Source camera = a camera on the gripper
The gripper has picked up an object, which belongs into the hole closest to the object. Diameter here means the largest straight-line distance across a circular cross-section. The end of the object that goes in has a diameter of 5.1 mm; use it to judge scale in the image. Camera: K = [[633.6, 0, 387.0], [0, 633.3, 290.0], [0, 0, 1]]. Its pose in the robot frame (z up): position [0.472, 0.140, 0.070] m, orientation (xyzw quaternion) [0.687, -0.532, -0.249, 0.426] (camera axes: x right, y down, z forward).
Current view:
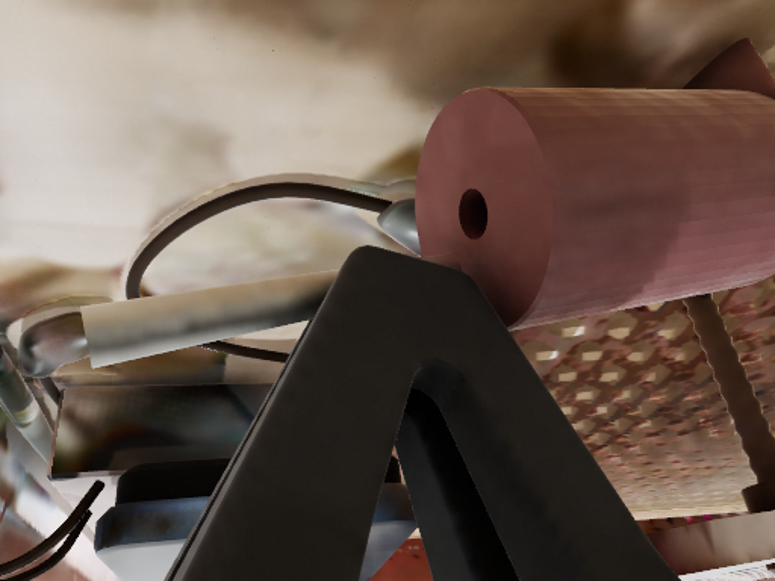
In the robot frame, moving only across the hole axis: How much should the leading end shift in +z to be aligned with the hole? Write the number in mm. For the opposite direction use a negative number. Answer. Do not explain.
-3.8
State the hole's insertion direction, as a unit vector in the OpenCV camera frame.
[0.89, -0.13, 0.43]
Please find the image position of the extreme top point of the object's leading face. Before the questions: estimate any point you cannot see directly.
(449, 252)
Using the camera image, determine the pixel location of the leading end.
(451, 270)
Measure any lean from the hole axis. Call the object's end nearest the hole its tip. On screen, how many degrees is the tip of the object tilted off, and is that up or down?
2.4°, up
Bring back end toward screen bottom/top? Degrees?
Toward screen top, 2.4°
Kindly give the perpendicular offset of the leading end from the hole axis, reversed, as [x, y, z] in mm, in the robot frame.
[5.4, 0.9, -3.8]
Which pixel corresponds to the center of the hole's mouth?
(472, 214)
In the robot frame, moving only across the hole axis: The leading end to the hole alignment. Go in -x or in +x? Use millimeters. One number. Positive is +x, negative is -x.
5.4
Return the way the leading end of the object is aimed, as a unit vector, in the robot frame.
[0.02, -0.96, -0.26]
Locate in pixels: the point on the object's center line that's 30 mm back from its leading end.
(193, 317)
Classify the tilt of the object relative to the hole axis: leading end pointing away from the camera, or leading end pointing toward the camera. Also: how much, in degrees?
0.0°
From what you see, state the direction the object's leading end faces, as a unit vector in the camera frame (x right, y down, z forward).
[0.89, -0.17, 0.43]
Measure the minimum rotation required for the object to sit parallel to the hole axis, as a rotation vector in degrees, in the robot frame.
[-2, 0, -1]
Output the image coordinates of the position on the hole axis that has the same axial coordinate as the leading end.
(457, 215)
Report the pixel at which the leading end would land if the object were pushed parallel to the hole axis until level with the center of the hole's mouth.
(466, 268)
